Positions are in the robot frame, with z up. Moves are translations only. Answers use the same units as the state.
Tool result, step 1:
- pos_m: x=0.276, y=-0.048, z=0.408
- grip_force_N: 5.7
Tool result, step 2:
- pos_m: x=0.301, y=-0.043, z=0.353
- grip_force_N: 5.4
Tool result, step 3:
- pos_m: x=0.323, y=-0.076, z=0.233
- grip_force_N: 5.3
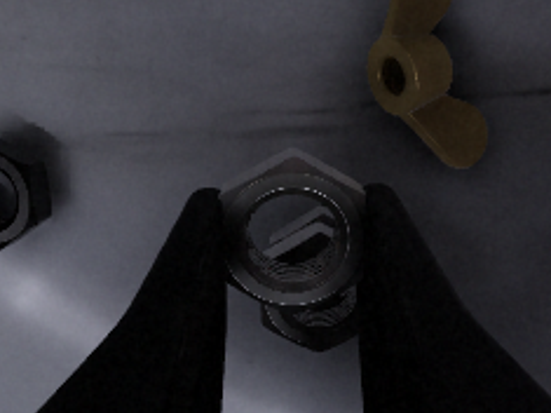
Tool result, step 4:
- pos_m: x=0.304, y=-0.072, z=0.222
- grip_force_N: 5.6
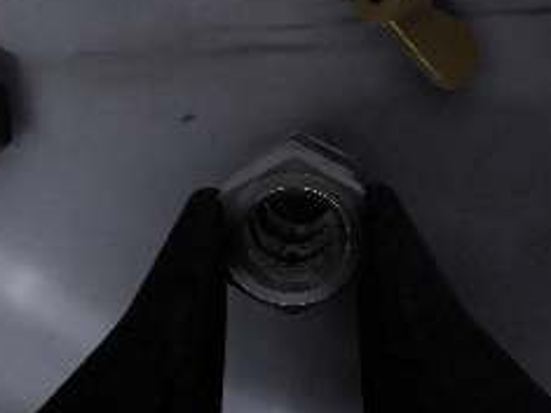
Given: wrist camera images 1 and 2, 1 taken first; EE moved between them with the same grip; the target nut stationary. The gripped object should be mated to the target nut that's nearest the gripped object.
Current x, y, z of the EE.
x=0.304, y=-0.072, z=0.222

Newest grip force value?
5.6 N
